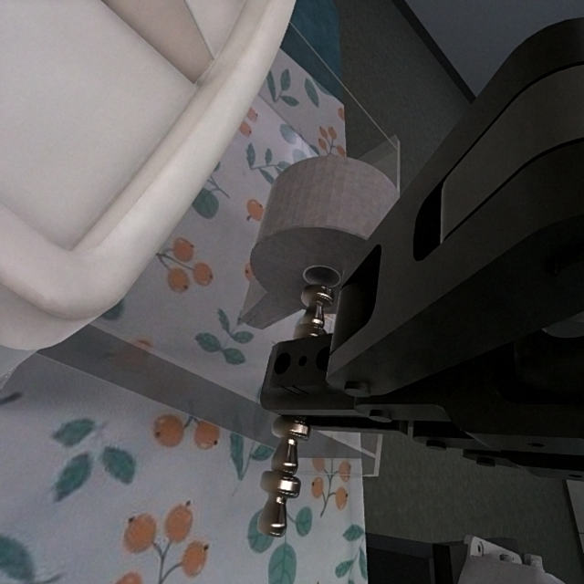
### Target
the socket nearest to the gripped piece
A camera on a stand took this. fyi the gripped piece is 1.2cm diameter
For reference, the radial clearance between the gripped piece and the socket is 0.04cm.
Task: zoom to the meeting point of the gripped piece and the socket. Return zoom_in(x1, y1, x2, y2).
zoom_in(270, 240, 370, 340)
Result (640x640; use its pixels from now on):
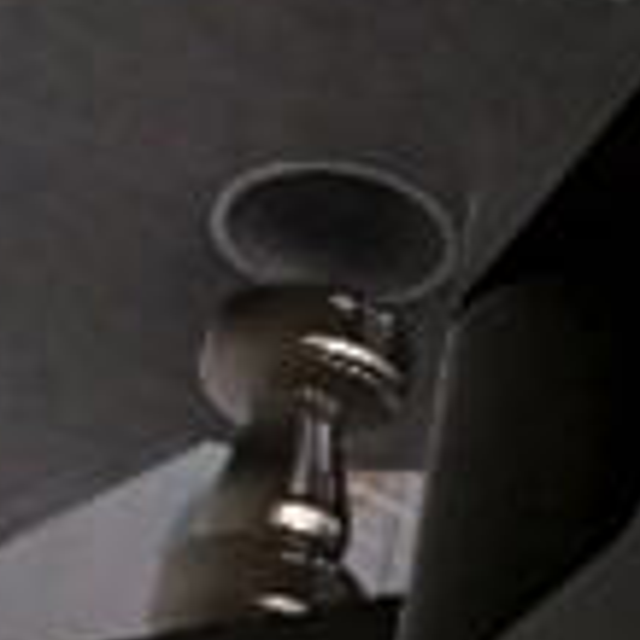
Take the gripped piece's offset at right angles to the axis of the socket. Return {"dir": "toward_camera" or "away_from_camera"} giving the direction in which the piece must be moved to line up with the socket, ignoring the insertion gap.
{"dir": "toward_camera"}
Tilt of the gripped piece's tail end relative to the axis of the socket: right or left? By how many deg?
Left, 1°
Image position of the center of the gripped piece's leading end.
(316,322)
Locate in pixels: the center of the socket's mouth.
(334,236)
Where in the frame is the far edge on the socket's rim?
(323,296)
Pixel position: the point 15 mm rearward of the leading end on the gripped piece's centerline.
(269,556)
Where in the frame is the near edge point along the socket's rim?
(345,171)
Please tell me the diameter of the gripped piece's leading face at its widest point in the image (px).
207 px
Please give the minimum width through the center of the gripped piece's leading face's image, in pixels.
97 px
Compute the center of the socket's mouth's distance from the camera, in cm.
14.3 cm
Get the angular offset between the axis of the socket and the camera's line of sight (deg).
55°
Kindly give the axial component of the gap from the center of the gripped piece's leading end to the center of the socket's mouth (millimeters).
3 mm
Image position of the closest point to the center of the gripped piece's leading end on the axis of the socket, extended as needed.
(326,282)
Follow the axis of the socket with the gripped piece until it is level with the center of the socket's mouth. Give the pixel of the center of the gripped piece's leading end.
(324,276)
